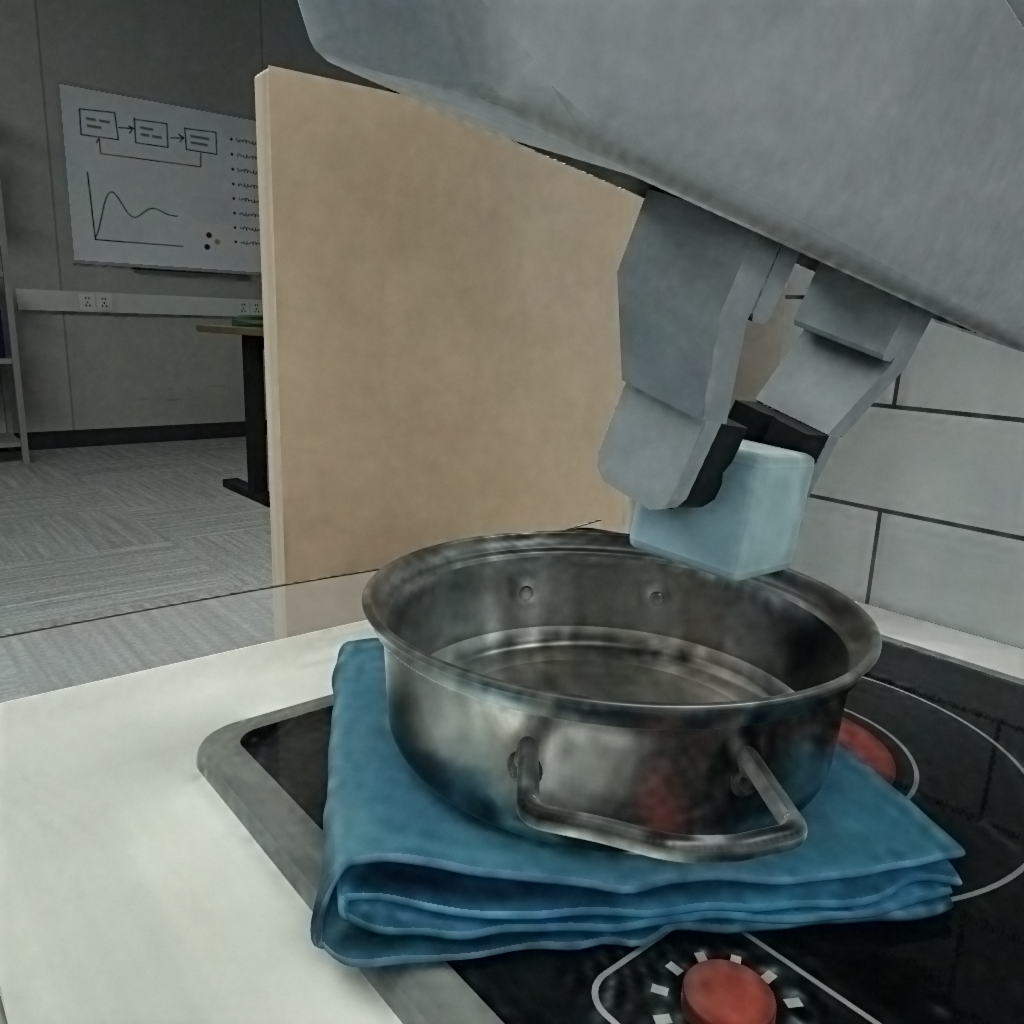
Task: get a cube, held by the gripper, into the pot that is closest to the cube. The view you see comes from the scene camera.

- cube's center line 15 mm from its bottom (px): (724, 485)
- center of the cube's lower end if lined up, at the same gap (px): (615, 553)
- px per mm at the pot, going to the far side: 1.6
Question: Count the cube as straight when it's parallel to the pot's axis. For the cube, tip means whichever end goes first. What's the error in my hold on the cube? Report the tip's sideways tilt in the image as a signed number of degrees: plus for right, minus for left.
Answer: -7°
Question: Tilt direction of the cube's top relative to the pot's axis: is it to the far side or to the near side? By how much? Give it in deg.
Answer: far side, 2 degrees
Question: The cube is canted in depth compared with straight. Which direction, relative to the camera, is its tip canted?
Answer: Toward the camera
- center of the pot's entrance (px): (612, 595)
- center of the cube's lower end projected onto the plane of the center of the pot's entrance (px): (704, 601)
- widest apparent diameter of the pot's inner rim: 500 px
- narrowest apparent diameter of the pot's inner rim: 164 px
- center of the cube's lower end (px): (708, 558)
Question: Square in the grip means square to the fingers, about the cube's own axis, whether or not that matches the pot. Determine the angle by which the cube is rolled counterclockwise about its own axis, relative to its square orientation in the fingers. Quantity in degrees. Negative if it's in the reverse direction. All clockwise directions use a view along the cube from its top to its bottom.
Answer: +3
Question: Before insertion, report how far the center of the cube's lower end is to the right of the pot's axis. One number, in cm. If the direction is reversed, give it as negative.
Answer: +1.83
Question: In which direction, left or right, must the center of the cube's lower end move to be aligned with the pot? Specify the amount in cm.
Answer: left, 1.83 cm
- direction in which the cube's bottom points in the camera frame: [-0.16, 0.96, 0.22]
